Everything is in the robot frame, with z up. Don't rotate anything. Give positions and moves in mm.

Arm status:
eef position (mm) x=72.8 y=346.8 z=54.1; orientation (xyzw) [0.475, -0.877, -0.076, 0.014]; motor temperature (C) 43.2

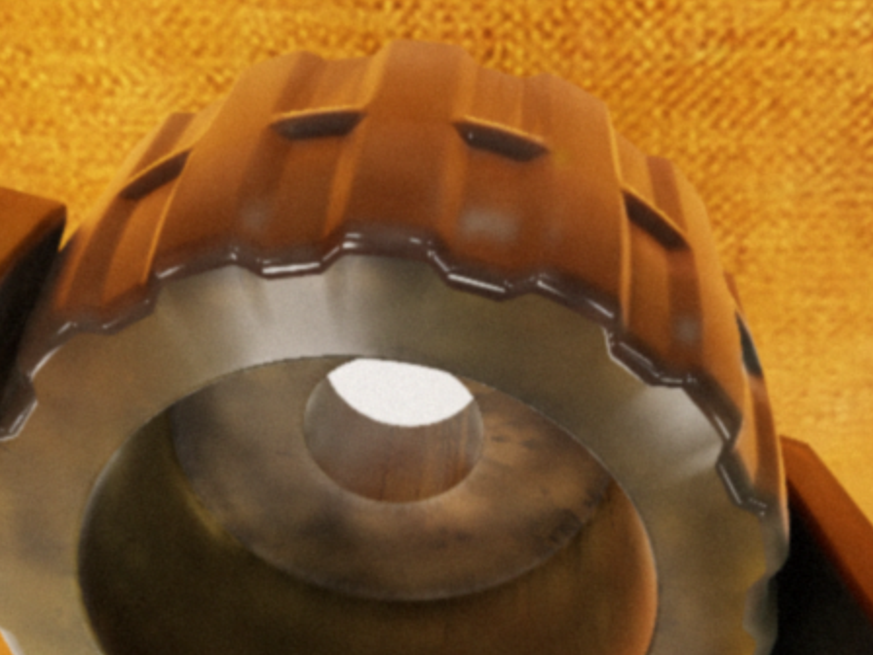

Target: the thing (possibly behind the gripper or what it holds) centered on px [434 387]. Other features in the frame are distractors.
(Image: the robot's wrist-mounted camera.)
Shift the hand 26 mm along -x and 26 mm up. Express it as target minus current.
x=-26.0 y=0.0 z=26.0
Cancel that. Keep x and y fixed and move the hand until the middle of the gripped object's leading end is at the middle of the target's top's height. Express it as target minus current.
x=0.0 y=0.0 z=-4.9
